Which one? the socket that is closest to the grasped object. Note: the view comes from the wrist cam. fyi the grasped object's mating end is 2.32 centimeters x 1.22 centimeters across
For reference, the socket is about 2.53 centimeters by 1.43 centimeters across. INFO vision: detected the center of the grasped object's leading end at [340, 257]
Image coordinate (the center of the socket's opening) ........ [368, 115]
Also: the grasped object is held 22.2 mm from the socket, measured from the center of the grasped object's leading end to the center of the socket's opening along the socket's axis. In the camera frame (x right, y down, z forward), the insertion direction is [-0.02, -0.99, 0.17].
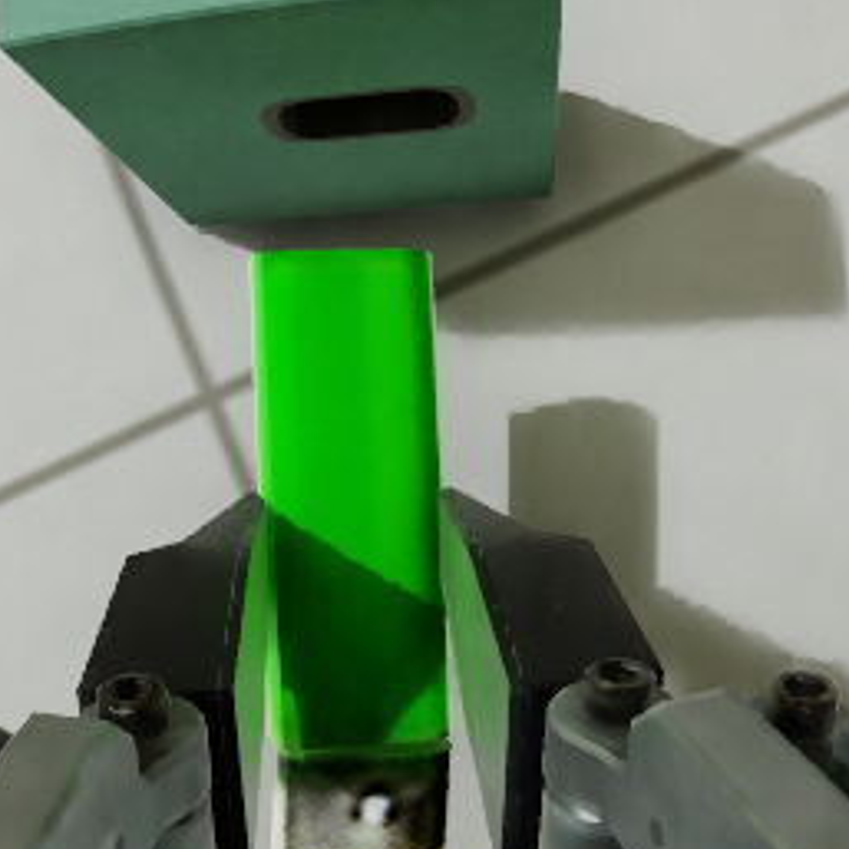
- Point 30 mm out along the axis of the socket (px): [378, 325]
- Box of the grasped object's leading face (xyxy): [250, 249, 430, 266]
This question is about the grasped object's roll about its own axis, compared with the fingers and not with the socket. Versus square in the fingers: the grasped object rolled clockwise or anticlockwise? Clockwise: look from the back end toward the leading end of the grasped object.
Clockwise
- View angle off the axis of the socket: 67 deg
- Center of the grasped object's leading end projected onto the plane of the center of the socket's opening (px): [333, 98]
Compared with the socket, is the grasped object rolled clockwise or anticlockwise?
Clockwise
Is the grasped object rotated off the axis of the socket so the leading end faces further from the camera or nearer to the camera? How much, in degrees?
6 deg nearer
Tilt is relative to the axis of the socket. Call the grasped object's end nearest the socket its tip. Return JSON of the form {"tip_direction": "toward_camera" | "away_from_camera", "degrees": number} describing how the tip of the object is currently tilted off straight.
{"tip_direction": "toward_camera", "degrees": 6}
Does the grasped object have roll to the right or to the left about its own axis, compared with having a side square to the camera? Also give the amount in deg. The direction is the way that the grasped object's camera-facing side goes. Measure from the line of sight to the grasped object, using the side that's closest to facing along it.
9 deg right
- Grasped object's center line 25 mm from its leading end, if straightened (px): [346, 453]
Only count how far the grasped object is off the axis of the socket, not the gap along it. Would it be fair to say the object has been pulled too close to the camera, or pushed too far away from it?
pulled
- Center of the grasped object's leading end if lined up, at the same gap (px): [376, 269]
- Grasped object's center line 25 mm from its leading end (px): [346, 453]
